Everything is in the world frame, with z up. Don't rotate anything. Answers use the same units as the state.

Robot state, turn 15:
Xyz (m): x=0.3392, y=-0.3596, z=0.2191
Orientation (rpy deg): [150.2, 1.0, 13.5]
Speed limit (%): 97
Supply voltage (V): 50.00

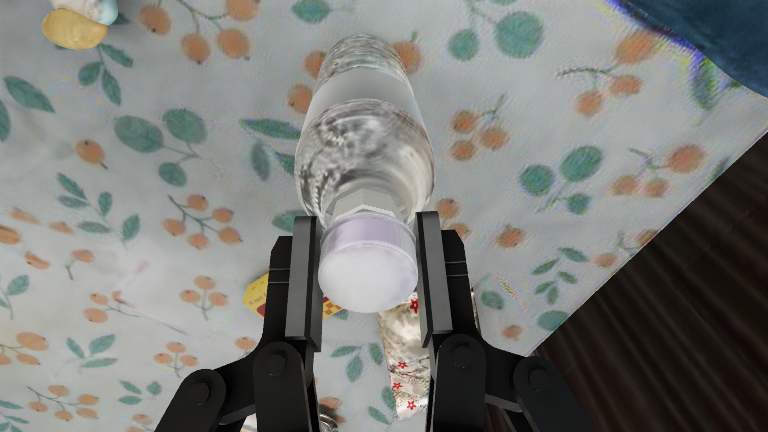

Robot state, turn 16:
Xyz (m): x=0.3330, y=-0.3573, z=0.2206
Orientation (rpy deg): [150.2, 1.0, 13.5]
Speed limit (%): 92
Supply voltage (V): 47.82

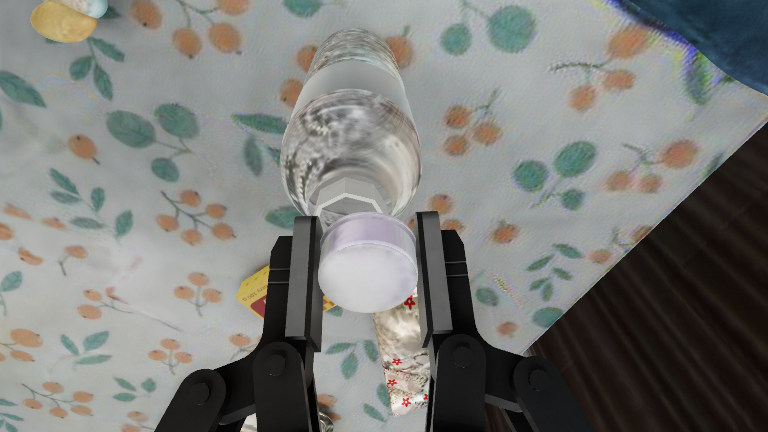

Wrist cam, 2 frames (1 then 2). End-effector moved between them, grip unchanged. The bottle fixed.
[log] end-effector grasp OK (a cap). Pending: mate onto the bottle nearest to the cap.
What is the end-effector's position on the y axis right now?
-0.3573
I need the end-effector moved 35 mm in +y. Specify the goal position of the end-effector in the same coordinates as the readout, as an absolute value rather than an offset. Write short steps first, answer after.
Now at x=0.3330, y=-0.3573, z=0.2206
Move by x=0.0000, y=0.0350, z=0.0000
x: 0.3330 + 0.0000 = 0.3330
y: -0.3573 + 0.0350 = -0.3223
z: 0.2206 + 0.0000 = 0.2206
Answer: x=0.3330, y=-0.3223, z=0.2206
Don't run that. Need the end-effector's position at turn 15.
x=0.3392, y=-0.3596, z=0.2191
